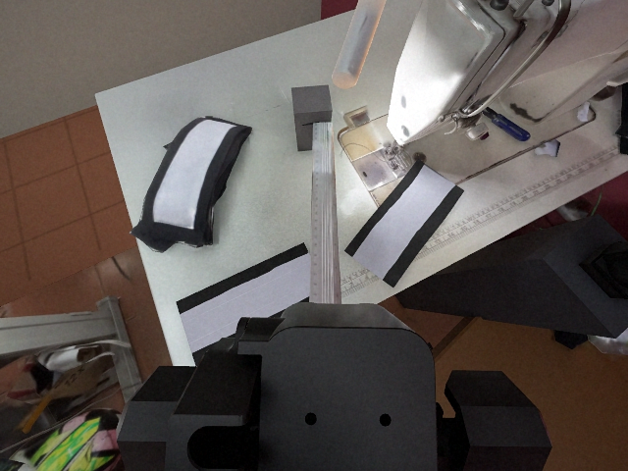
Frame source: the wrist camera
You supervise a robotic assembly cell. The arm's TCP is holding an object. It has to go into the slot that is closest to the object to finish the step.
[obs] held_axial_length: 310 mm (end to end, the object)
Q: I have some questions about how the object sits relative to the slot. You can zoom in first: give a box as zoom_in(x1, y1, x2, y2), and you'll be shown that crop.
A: zoom_in(270, 90, 370, 190)
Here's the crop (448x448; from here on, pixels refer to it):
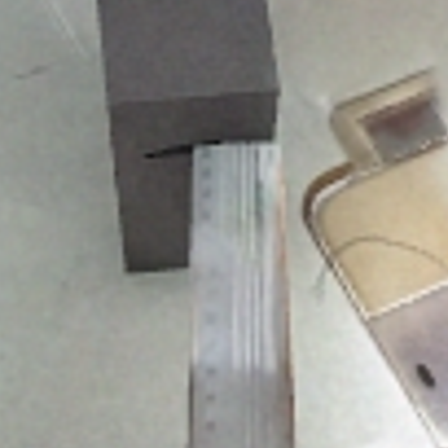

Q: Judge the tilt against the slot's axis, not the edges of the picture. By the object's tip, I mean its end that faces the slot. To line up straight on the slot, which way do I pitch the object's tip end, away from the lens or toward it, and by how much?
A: Toward the lens, 13°

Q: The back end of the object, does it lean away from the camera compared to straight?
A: No

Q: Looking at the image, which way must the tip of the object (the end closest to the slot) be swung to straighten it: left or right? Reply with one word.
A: left
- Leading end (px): (237, 145)
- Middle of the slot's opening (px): (189, 149)
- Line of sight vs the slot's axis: 48°
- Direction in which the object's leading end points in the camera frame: [0.01, -0.88, 0.47]
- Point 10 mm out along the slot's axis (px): (192, 174)
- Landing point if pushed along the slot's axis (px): (236, 139)
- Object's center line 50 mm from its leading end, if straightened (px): (255, 275)
